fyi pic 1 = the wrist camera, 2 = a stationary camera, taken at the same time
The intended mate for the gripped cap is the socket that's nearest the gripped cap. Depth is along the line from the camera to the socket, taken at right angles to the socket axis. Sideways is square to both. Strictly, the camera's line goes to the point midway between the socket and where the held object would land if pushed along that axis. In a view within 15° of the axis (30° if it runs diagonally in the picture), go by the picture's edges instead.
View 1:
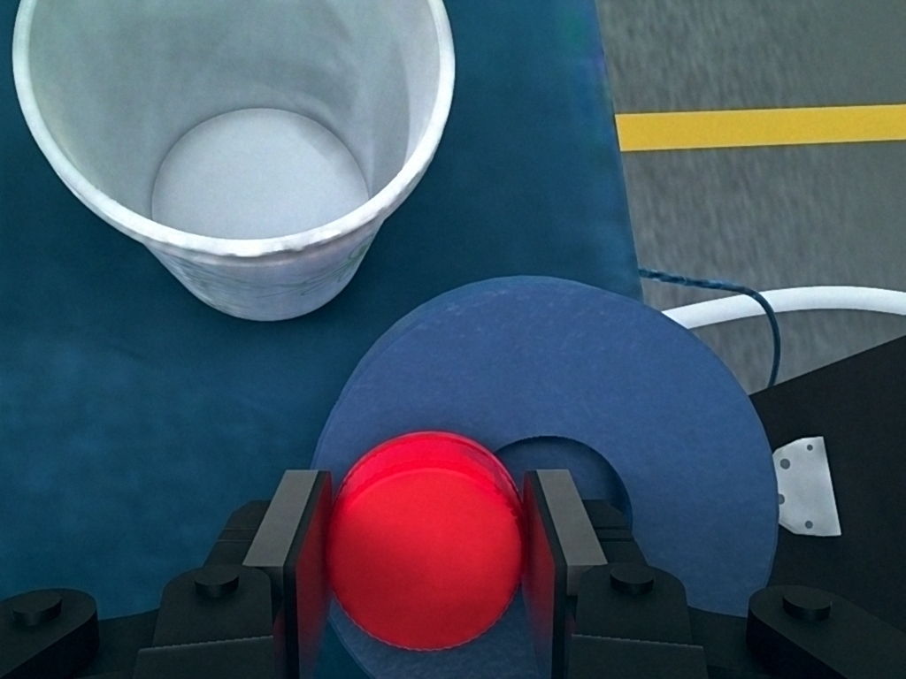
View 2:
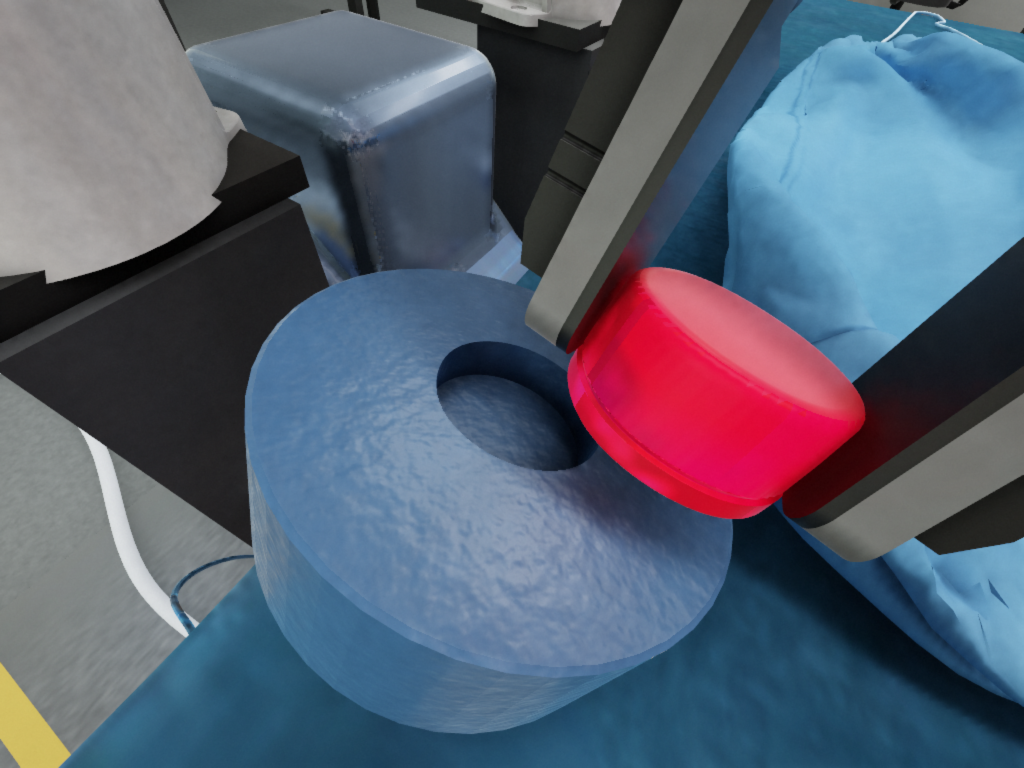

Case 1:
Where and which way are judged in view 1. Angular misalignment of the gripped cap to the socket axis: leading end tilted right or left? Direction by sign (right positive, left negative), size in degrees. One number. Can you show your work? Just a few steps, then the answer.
Leading end at (428, 523)
10 mm back along its center line: (427, 545)
If it were straight, that would be at (428, 542)
The difference has a component of 1.8 px left
At about 6.45 px/mm, that's 1.8 / 6.45 = 0.3 mm
Its back end leans asin(0.3 / 10) = 2° that way, so its leading end points right
Answer: +2
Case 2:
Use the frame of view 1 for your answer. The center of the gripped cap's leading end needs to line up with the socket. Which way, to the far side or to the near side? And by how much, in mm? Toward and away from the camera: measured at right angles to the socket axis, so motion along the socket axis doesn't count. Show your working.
View 1: leading end at (428, 523), socket at (543, 521)
View 2: leading end at (665, 419), socket at (522, 397)
Let g be the gap along the axis, d the offset away from view 1's camera, and s the offset to the right in view 1
s ≈ -19.7 mm
In view 1 it looks -7.0 mm out along the axis: 0.31 g + 0.94 d + 0.16 s = -7.0
In view 2 it looks 6.8 mm out along the axis: 0.77 g + 0.63 d + 0.03 s = 6.8
Solving: g = 17.7 mm, d = -9.9 mm
Answer: Far side, 9.9 mm
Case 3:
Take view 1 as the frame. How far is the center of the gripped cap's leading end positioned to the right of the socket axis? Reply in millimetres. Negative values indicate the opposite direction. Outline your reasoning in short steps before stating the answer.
Leading end at (428, 523), socket at (543, 521)
Gap along the axis ≈ 17.5 mm
Pushed straight in, it lands at (428, 494)
Its miss has a component of 107.0 px left
Scale that way ≈ 5.43 px/mm
Offset = 107.0 / 5.43 = 19.7 mm
Answer: -19.7
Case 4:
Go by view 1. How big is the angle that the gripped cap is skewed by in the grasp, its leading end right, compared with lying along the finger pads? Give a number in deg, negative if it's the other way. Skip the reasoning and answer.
0
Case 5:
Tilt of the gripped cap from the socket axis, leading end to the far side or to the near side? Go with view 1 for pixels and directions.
Near side
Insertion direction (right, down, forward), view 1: [-0.03, -0.11, 0.99]
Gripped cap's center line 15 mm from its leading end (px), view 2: (741, 336)
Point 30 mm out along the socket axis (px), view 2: (598, 255)
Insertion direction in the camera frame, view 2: [-0.35, 0.70, 0.62]
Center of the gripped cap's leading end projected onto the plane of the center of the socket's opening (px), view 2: (605, 488)
